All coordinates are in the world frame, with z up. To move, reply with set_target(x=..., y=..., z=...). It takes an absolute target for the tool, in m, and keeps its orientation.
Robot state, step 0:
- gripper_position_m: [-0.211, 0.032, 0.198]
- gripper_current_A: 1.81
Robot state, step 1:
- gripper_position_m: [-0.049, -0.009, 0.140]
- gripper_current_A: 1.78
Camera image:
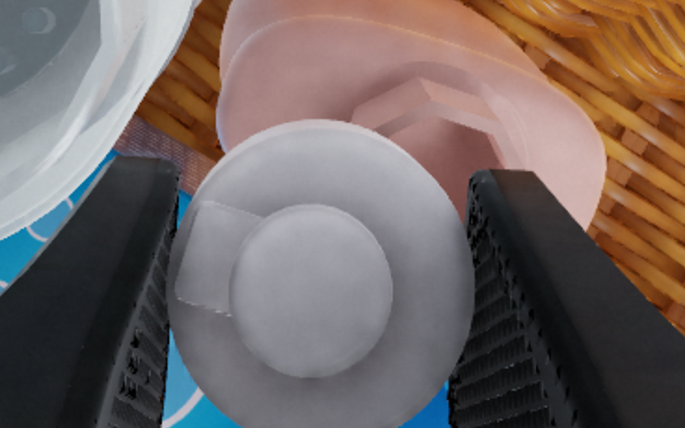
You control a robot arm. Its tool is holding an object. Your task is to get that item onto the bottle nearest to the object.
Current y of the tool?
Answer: -0.009

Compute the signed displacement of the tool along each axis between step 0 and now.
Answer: [0.162, -0.041, -0.058]
